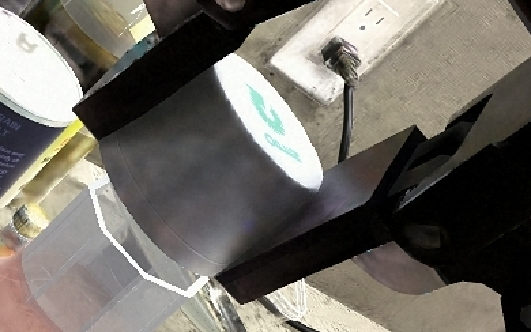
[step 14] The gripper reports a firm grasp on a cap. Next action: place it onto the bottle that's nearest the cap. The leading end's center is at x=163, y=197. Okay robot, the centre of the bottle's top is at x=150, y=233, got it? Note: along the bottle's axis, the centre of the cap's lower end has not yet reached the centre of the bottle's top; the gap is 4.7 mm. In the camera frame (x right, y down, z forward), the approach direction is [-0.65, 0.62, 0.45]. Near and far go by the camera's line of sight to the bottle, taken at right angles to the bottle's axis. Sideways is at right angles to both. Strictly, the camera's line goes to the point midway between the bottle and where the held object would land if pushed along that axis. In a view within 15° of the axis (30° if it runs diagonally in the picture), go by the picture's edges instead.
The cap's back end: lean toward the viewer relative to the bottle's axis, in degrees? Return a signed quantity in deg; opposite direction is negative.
-1.8

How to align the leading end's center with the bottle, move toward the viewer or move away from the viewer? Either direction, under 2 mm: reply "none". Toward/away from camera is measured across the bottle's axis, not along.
Toward

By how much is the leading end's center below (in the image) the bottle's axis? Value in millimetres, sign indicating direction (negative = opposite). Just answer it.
-3.0

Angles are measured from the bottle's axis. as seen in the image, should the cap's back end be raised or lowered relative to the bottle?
it should be raised.

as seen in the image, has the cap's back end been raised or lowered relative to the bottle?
it's been lowered.
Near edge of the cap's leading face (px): x=134, y=223
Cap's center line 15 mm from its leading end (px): x=230, y=147
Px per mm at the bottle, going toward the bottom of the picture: 5.9
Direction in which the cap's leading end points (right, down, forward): [-0.73, 0.54, 0.42]
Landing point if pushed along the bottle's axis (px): x=145, y=214
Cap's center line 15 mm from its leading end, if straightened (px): x=223, y=140
